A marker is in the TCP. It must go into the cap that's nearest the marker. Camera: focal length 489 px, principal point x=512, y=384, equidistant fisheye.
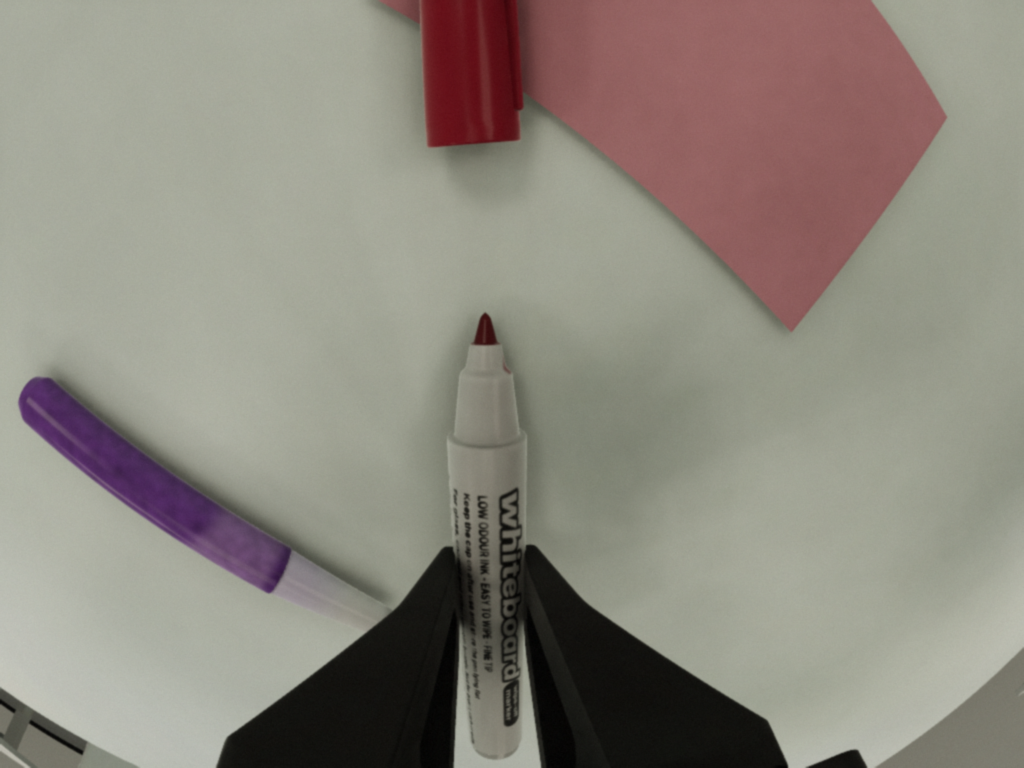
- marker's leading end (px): x=485, y=311
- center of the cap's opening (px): x=474, y=143
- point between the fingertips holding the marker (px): x=489, y=564
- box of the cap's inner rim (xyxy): [432, 141, 515, 147]
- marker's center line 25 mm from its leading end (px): x=486, y=434
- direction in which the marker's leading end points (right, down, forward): [0.00, -0.97, -0.22]
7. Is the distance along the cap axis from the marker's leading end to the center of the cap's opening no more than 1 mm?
no
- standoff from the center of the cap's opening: 32.2 mm
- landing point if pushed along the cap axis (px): x=472, y=144
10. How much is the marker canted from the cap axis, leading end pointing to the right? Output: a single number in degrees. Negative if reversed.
+4
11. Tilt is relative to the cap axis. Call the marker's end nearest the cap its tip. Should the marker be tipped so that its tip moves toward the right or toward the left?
Its tip should move toward the left.
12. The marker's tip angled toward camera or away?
away
